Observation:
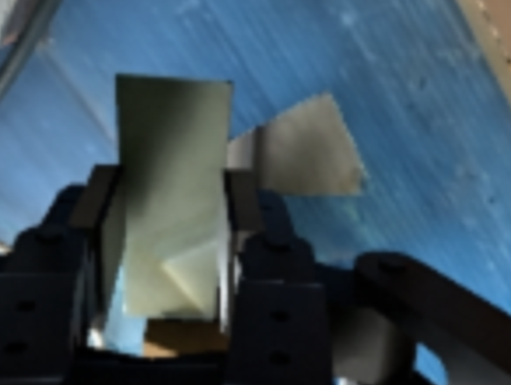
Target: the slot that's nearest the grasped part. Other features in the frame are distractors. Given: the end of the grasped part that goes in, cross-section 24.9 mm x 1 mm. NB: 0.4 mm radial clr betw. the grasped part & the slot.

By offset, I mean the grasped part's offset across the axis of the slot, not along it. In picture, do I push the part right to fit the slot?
Yes
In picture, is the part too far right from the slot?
No
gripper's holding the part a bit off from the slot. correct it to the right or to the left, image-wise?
to the right
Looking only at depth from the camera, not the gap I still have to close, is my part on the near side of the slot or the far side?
It's on the near side.
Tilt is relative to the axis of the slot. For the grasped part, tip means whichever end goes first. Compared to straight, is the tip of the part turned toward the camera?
No
